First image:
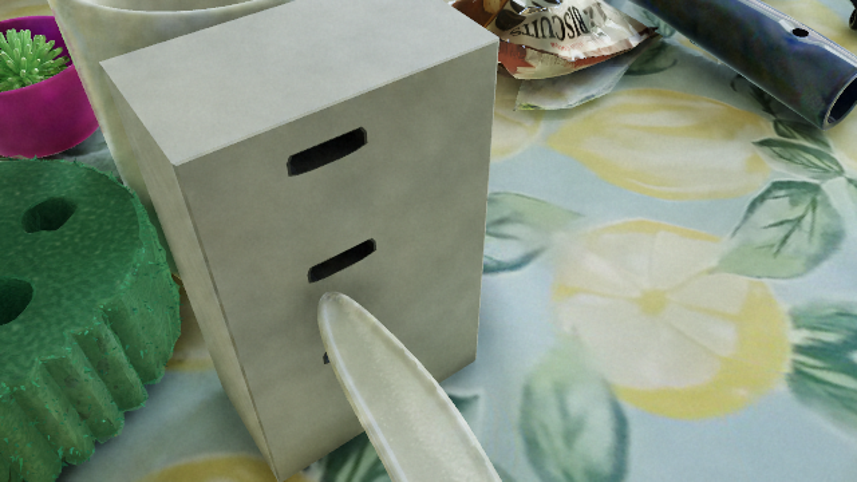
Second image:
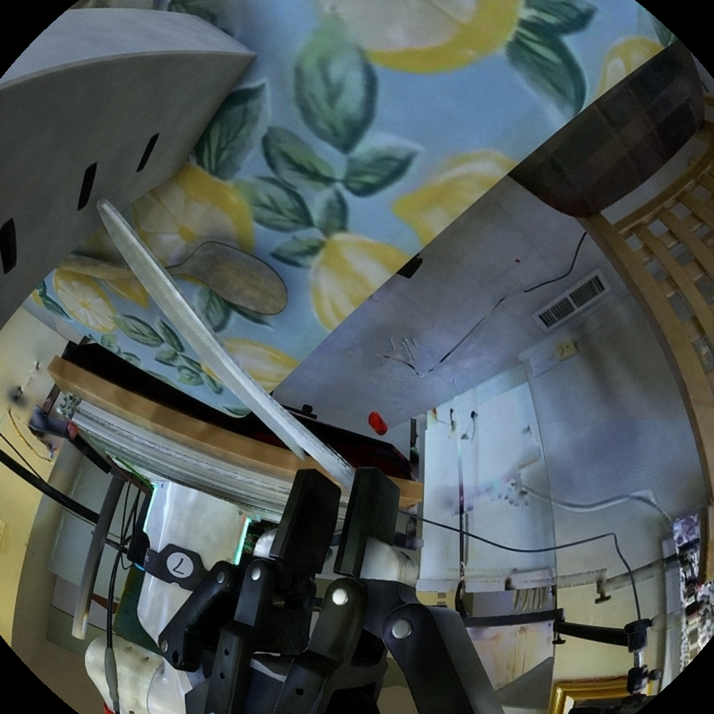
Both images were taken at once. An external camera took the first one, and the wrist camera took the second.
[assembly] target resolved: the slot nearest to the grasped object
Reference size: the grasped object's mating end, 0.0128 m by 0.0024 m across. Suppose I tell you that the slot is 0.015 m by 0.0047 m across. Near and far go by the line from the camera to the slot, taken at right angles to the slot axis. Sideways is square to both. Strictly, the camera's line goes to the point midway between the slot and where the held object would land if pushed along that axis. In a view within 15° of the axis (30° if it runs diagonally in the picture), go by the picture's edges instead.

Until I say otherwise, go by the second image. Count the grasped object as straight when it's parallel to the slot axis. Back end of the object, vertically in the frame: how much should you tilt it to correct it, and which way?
14°, up

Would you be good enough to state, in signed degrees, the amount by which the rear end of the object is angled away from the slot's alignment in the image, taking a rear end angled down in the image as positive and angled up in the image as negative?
+14°

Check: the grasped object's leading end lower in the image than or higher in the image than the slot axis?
Lower

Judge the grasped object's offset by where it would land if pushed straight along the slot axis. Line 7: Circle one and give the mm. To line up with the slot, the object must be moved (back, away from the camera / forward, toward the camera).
Forward, toward the camera, 7.0 mm

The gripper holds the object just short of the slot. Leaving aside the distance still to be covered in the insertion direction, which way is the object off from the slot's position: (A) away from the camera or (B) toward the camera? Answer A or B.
A

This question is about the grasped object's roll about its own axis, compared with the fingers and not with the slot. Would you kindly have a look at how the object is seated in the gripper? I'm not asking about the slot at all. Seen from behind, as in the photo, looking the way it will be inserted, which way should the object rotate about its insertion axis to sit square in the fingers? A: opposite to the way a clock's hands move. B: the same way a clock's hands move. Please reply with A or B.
B

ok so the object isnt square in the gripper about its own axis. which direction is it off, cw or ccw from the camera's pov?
ccw

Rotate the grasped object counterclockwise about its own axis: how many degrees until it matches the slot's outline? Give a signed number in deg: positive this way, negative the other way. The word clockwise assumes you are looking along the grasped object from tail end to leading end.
-8

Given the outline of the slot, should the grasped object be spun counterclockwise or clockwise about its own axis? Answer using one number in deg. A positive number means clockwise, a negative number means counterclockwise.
8

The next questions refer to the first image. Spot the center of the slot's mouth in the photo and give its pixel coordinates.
(342, 261)

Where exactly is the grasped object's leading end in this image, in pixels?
(326, 294)

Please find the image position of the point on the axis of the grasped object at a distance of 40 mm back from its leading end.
(409, 425)

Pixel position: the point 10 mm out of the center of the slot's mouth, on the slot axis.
(368, 291)

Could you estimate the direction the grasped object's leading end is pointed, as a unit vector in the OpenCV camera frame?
[-0.44, -0.48, 0.76]

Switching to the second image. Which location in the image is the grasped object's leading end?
(98, 200)

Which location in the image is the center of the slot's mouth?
(86, 187)

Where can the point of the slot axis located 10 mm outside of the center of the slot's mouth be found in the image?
(109, 205)

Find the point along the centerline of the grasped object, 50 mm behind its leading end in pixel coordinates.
(195, 327)

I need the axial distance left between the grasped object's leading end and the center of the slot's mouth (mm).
2.6 mm

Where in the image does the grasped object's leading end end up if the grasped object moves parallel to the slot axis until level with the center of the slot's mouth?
(92, 196)

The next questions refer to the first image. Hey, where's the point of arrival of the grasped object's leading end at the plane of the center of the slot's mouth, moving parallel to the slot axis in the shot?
(320, 286)

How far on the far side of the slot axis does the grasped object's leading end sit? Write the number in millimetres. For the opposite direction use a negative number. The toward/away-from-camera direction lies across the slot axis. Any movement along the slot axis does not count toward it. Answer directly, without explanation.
1.8

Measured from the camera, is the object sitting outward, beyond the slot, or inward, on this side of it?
Outward
